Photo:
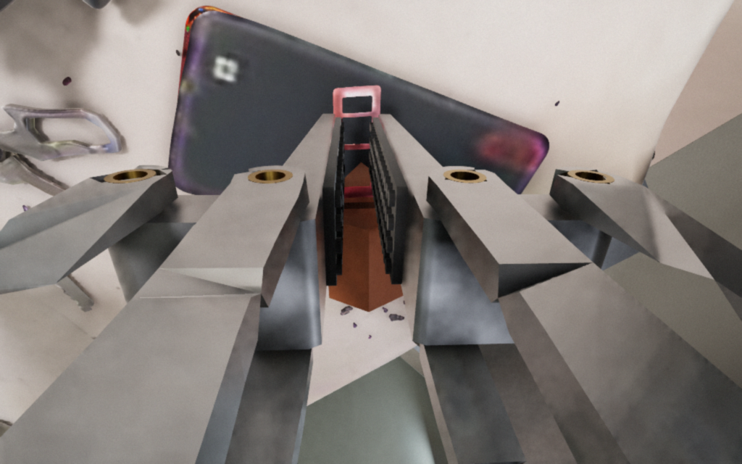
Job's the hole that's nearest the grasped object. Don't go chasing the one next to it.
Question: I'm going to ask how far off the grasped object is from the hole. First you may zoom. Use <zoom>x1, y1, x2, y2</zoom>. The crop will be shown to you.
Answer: <zoom>270, 70, 440, 240</zoom>
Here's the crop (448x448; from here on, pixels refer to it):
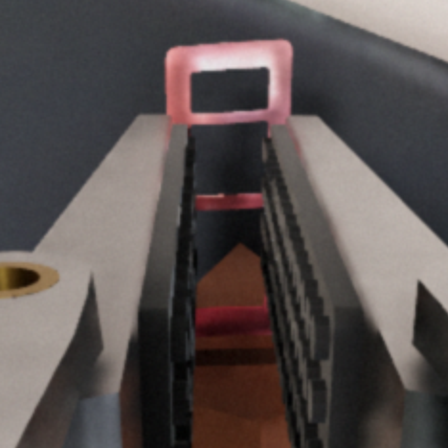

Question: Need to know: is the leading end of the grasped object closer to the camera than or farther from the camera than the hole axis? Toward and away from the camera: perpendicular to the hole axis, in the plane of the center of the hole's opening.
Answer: farther

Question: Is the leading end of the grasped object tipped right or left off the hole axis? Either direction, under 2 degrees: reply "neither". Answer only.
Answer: neither

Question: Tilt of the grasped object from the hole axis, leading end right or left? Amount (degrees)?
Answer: 0 degrees

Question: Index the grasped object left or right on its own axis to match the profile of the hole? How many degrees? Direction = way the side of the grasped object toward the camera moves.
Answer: 1 degree right

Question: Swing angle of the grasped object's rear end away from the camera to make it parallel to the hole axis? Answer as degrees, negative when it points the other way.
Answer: -9

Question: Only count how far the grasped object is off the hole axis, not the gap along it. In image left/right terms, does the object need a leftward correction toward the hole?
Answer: No

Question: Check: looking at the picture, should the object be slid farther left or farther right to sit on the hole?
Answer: Farther right
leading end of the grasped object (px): (226, 337)
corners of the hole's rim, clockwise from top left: (179, 349), (324, 346), (328, 362), (179, 367)
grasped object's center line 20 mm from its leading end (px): (223, 195)
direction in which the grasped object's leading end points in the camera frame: [0.00, 0.92, 0.39]
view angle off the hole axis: 61 degrees
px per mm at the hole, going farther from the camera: 3.4
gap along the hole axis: 2 mm
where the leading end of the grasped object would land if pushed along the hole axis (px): (226, 349)
